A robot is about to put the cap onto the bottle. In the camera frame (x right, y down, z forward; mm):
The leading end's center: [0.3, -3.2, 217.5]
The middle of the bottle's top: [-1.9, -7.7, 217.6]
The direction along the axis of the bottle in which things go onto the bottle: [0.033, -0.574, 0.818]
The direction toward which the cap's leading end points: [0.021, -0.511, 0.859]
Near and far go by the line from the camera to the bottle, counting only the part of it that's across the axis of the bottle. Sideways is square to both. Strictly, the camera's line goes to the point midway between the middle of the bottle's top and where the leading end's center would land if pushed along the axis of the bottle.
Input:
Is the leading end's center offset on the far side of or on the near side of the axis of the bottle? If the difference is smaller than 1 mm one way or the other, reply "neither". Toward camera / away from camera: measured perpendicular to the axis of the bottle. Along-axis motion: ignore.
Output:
far side
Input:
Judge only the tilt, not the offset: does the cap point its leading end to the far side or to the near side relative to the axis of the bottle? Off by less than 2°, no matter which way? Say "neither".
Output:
far side
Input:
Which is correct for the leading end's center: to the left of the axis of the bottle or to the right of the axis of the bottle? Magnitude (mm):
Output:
right, 2.5 mm
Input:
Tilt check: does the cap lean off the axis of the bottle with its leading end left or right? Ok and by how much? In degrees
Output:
0°
